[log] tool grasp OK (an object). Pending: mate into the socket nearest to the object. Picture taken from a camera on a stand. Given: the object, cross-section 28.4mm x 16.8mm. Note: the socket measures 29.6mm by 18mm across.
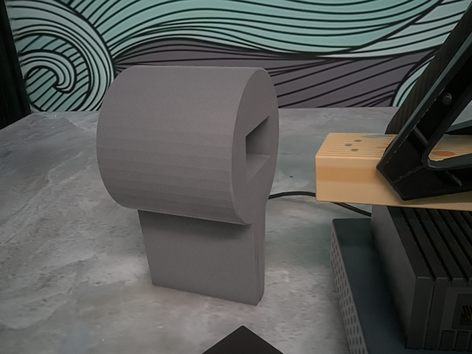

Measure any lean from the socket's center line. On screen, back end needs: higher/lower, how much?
Lower, 3°

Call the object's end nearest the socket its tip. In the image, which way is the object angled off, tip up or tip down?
Tip down

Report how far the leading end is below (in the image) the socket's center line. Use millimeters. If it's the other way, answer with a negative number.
+4.5

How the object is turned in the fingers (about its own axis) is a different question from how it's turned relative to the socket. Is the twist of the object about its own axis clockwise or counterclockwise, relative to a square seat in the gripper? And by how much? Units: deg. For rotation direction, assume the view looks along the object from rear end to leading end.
0°

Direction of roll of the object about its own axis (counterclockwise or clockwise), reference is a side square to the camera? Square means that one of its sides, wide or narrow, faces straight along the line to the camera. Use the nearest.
Counterclockwise

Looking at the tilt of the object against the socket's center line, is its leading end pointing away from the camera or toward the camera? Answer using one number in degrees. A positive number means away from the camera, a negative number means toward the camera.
+1

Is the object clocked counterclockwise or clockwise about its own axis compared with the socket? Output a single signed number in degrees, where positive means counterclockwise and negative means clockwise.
-1

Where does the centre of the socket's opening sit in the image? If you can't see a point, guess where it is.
(258, 147)

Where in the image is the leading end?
(322, 165)

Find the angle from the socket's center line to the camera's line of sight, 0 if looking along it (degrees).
73°

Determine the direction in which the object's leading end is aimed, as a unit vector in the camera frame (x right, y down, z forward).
[-0.93, -0.05, 0.35]
